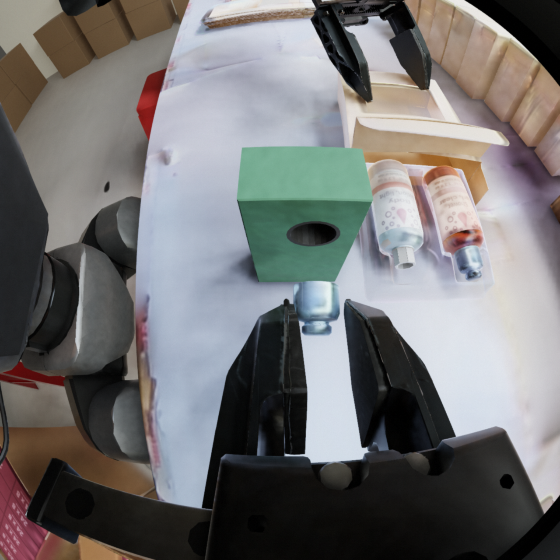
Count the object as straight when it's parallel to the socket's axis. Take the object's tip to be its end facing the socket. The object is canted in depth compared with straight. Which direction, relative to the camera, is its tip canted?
Toward the camera
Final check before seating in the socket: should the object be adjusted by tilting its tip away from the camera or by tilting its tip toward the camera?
It should be adjusted by tilting its tip 4° away from the camera.
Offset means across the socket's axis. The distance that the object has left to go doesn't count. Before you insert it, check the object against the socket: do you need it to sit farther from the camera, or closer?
Farther
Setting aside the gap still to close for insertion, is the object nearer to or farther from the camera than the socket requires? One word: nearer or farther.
nearer
